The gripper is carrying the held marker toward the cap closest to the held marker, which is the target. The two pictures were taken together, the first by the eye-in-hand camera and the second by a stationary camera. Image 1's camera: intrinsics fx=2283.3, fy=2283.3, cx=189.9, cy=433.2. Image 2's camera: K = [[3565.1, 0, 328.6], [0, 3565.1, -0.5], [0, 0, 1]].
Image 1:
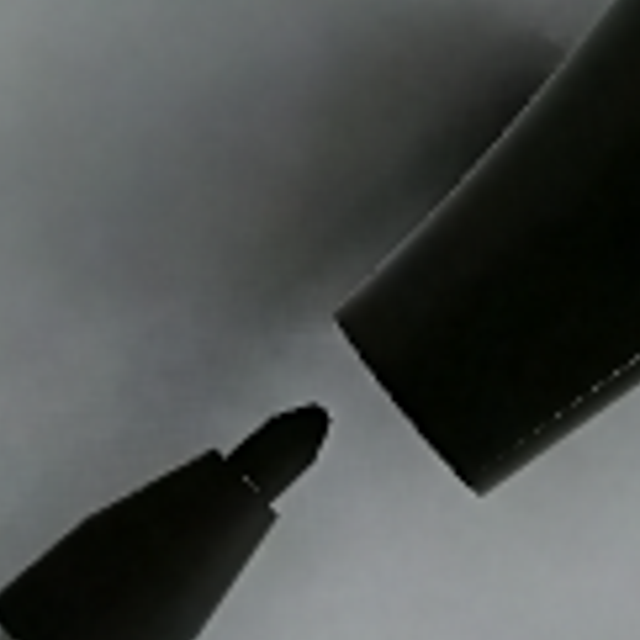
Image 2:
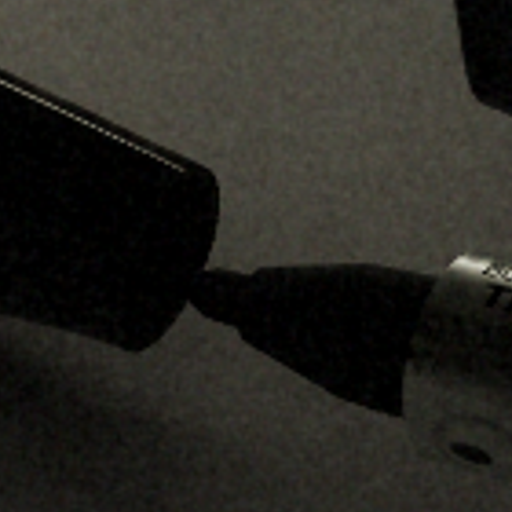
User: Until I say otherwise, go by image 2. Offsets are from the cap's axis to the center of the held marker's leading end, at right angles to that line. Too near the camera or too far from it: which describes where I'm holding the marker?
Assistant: Too near the camera.
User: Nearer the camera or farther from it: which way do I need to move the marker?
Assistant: Farther from it.
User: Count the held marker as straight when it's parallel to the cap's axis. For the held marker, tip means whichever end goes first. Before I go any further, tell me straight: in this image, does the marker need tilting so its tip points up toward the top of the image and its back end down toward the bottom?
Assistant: Yes
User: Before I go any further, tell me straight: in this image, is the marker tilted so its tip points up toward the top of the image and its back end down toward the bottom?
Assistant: No
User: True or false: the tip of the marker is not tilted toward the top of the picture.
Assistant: True
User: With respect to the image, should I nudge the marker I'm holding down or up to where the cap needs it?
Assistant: up
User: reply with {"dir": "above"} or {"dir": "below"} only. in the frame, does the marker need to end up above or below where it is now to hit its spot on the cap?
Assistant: {"dir": "above"}
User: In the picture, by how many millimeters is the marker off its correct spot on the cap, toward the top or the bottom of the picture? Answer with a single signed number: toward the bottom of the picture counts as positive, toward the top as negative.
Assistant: +1.3 mm
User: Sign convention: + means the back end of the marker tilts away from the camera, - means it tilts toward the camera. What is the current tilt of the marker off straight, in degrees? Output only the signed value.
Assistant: -9
